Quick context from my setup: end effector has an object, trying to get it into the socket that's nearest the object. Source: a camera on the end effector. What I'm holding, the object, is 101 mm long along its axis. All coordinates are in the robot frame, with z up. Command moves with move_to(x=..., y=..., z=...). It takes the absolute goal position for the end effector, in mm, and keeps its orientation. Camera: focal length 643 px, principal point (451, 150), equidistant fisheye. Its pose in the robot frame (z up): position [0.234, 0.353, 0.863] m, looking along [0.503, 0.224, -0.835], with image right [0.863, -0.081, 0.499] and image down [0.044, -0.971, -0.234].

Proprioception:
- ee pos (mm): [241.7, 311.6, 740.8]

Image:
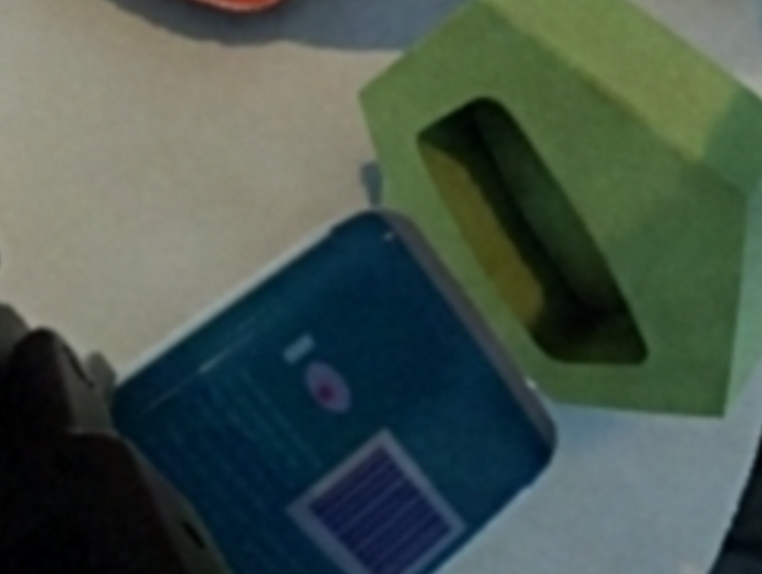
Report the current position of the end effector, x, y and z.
[241.7, 311.6, 740.8]
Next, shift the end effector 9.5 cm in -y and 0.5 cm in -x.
move_to(x=236.7, y=216.6, z=740.8)
